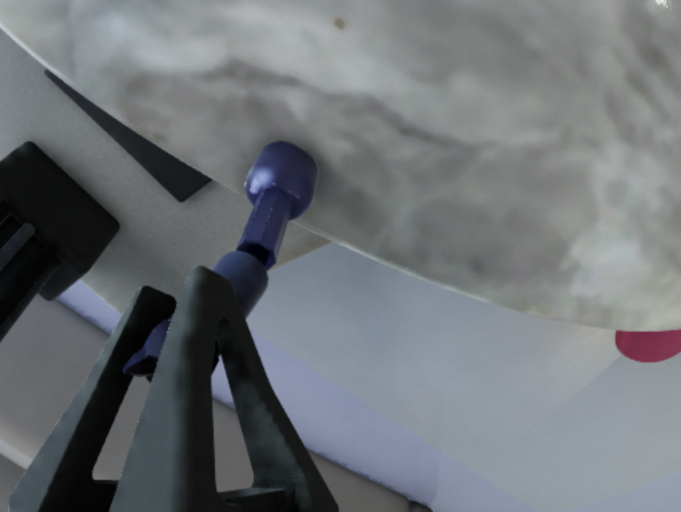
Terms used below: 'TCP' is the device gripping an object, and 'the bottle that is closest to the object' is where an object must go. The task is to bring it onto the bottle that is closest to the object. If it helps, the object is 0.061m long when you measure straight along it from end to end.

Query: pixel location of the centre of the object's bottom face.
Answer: (242, 275)
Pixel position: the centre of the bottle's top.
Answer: (255, 256)
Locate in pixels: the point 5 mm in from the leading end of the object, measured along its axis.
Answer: (236, 282)
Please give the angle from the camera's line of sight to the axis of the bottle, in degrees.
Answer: 44°
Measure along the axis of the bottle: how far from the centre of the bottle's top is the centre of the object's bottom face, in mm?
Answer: 9.8 mm
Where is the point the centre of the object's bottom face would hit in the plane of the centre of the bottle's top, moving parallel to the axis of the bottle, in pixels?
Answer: (249, 257)
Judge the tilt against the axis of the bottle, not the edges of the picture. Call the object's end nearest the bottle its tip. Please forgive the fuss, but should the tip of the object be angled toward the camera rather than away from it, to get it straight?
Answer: Yes
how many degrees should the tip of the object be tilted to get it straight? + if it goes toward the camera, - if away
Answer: +11°
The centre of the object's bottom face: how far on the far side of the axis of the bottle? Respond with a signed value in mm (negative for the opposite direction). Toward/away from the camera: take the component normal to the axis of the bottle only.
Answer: 2.1
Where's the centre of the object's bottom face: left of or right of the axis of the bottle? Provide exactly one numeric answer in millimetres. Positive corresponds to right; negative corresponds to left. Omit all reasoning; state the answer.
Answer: -2.1
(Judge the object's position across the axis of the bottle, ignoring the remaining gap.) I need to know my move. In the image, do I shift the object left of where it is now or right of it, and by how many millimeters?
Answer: Right of it, 2.1 mm
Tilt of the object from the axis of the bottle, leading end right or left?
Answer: right
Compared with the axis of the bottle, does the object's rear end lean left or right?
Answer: left
